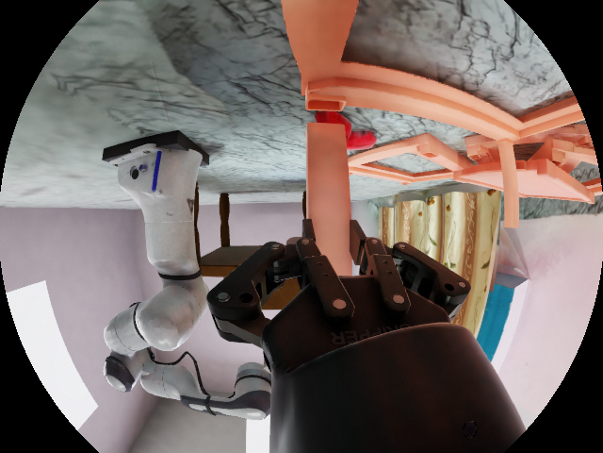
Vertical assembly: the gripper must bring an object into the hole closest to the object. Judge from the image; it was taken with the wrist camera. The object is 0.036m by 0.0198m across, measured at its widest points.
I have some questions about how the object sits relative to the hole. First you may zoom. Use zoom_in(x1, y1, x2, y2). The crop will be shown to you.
zoom_in(190, 30, 440, 280)
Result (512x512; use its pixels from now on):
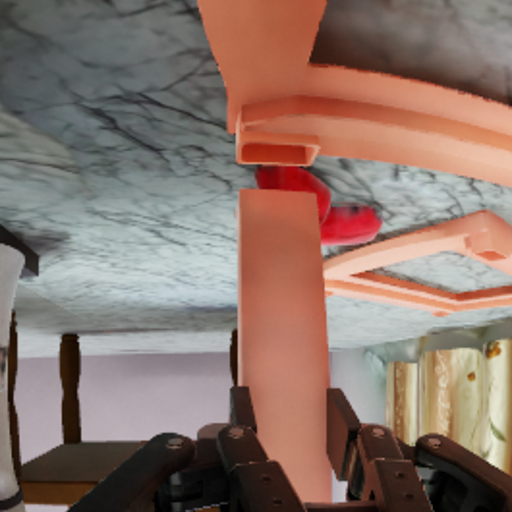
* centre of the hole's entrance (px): (277, 154)
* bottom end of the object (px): (275, 201)
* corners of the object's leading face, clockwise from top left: (238, 188), (317, 193), (308, 214), (236, 210)
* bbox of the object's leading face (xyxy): [236, 188, 317, 214]
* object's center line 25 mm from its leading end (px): (278, 247)
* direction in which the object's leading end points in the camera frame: [0.00, -0.99, 0.12]
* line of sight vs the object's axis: 57 degrees
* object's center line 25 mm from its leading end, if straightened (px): (277, 250)
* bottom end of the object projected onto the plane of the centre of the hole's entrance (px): (272, 147)
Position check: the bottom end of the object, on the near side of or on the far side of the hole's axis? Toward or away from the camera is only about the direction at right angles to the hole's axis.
near side
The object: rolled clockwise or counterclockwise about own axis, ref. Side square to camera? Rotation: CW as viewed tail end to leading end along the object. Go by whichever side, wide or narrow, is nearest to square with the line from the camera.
clockwise
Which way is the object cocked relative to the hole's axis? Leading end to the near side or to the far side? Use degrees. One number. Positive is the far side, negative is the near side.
10
